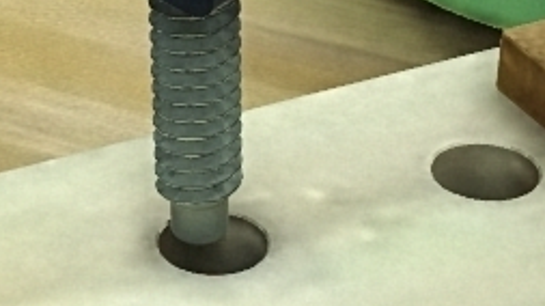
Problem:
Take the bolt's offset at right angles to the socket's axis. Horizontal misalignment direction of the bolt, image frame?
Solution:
left
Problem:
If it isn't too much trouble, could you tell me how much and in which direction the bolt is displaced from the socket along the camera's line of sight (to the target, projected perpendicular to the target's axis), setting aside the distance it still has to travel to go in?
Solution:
1 mm away from the camera
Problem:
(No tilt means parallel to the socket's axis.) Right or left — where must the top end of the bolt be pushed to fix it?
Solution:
It must be pushed to the right.
